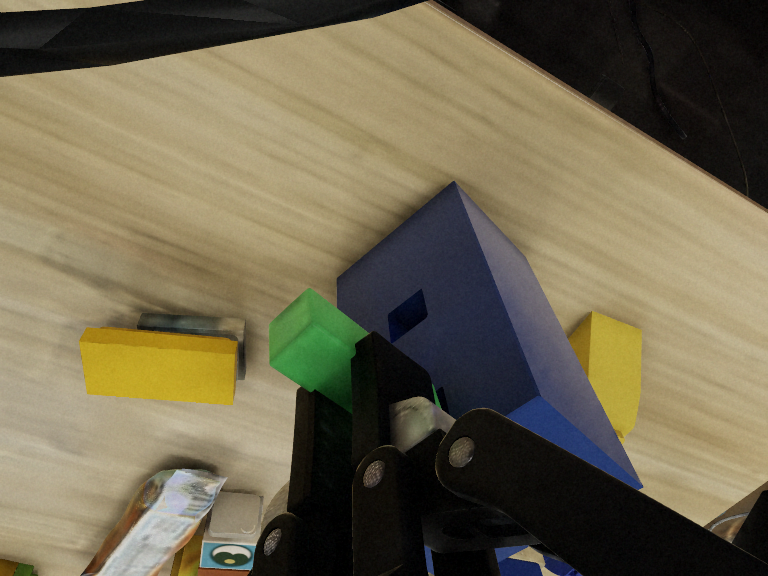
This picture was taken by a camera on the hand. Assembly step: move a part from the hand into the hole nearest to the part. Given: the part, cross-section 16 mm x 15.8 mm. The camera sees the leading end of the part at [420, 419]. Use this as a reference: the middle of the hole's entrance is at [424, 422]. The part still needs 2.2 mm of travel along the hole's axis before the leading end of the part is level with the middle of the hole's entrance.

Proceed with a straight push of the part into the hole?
No. Turn the part 5° clockwise, as seen from its back end. Then slide it straight in.

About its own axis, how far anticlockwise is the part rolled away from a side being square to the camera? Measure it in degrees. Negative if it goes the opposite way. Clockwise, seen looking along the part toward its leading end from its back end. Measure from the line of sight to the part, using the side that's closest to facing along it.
-28

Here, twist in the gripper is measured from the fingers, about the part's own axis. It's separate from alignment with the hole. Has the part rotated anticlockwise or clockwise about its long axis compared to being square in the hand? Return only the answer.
Anticlockwise
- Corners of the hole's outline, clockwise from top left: [399, 415], [443, 385], [453, 430], [405, 461]
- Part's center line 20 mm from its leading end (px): [371, 384]
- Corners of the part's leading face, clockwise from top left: [395, 415], [435, 384], [448, 423], [404, 457]
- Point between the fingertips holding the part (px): [363, 379]
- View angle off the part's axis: 51°
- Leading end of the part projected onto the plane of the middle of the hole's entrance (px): [425, 423]
